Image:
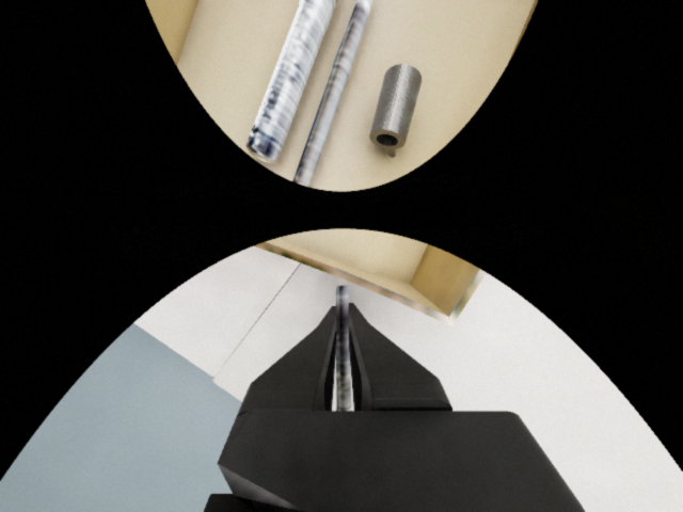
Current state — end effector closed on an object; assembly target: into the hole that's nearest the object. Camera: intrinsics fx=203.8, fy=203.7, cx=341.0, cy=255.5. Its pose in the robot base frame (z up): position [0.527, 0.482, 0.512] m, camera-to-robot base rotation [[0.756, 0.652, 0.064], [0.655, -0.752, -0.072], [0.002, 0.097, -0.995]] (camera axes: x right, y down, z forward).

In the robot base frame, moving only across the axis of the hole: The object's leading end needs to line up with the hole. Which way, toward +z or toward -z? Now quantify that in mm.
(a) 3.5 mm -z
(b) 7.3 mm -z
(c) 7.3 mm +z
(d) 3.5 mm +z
b

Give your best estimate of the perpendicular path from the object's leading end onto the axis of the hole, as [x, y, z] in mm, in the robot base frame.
[4.8, 2.4, -7.3]

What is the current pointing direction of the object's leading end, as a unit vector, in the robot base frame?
[-0.67, 0.74, -0.08]

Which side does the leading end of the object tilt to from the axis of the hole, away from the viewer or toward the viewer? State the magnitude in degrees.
Away, 3°

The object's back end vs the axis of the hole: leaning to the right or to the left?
Right

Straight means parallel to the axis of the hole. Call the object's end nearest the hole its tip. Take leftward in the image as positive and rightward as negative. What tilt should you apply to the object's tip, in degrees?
-15°

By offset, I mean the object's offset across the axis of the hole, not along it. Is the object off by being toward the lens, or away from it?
Toward the lens, 7.7 mm.

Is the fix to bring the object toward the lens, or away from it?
Away from the lens, 7.7 mm.

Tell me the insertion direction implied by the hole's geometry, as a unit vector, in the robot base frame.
[-0.45, 0.89, 0.00]
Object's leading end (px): (341, 285)
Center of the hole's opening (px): (387, 140)
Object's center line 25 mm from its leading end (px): (342, 324)
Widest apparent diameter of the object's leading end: 12 px
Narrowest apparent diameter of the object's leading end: 2 px
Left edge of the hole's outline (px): (376, 137)
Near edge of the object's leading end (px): (341, 286)
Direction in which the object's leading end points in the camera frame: [-0.02, -1.00, -0.02]

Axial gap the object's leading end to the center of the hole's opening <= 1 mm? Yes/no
No
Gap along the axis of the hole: 95.9 mm
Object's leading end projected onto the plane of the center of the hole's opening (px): (381, 132)
